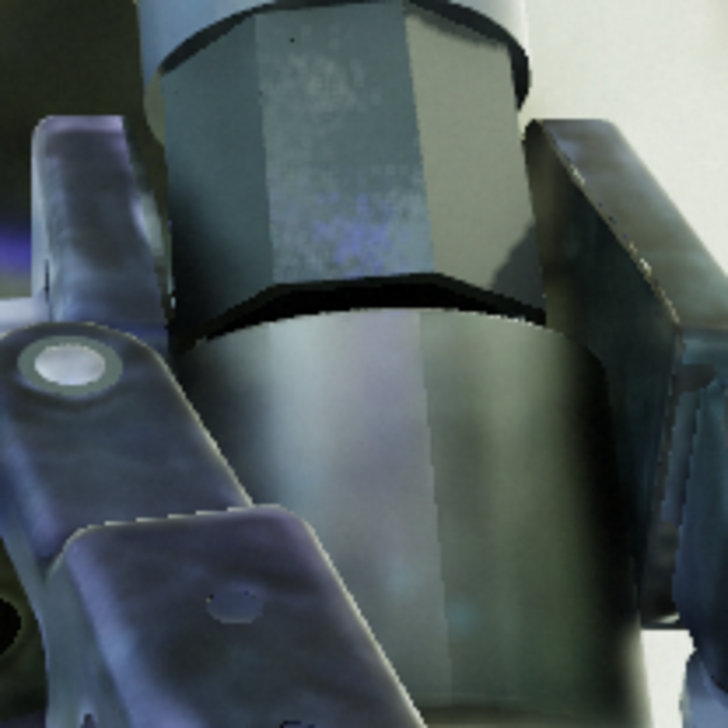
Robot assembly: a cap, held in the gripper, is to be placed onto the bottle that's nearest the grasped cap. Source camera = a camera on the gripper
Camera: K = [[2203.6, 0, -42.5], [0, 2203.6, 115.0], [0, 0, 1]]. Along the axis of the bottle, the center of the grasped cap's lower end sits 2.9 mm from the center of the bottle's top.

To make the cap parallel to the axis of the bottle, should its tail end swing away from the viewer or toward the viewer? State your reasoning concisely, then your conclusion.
Leading end at (368, 396)
10 mm back along its center line: (379, 536)
If it were straight, that would be at (382, 533)
The difference has a component of 2.8 px away from the viewer
At about 5.15 px/mm, that's 2.8 / 5.15 = 0.5 mm
Its tail end leans asin(0.5 / 10) = 3° that way, so its leading end points toward the viewer
Answer: toward
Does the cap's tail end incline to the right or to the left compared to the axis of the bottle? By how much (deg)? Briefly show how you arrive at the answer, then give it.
Leading end at (368, 396)
10 mm back along its center line: (379, 536)
If it were straight, that would be at (382, 533)
The difference has a component of 2.5 px to the left
At about 15.12 px/mm, that's 2.5 / 15.12 = 0.2 mm
Its tail end leans asin(0.2 / 10) = 1° that way, so its leading end points to the right
Answer: 1 degree left
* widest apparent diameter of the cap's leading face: 472 px
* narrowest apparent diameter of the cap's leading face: 162 px
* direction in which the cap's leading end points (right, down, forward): [0.01, -0.89, 0.46]
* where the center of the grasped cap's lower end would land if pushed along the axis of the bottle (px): (364, 358)
